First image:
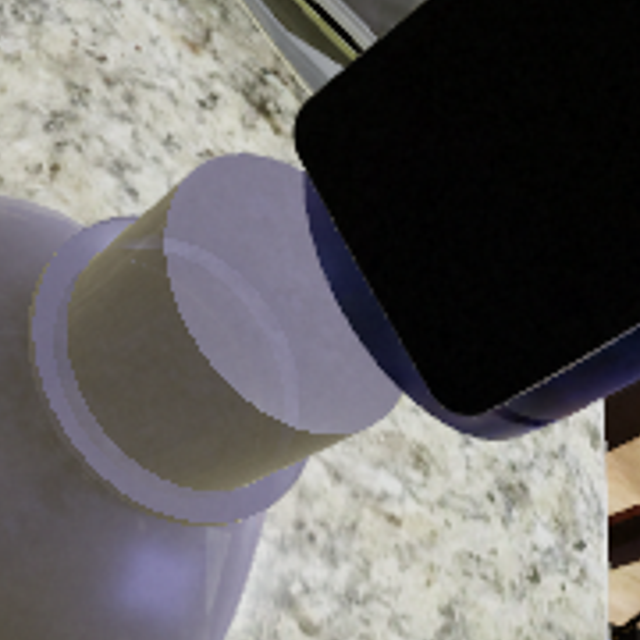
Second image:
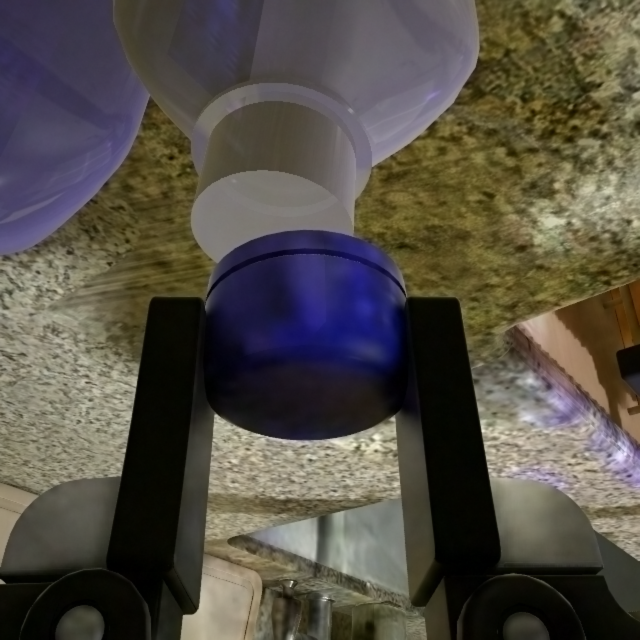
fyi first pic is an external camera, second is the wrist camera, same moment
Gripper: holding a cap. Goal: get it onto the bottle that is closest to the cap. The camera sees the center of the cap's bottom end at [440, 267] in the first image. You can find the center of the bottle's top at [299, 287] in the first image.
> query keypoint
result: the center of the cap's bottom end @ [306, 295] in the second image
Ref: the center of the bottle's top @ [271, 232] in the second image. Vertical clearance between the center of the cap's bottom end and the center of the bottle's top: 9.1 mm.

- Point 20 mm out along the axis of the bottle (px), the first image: [475, 161]
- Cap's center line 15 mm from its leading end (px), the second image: [307, 379]
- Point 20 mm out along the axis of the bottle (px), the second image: [257, 335]
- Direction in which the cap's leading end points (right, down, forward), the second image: [-0.02, -0.83, 0.56]
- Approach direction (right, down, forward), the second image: [0.06, -0.81, 0.58]
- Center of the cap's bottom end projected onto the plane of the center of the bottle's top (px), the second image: [310, 251]
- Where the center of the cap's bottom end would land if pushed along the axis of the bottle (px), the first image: [366, 314]
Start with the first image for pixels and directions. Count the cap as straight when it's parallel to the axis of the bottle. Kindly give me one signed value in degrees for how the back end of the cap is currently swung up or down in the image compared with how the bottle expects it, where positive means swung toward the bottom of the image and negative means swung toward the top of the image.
+2.2°
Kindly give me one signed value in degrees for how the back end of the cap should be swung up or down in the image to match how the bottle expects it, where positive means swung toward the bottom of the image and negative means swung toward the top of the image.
-2.2°
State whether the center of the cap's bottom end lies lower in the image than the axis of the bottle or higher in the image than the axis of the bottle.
Lower
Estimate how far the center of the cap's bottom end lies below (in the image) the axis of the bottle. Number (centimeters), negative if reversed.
0.51
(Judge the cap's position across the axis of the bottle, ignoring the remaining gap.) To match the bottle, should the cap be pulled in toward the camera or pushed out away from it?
Pulled in
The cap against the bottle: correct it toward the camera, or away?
toward the camera
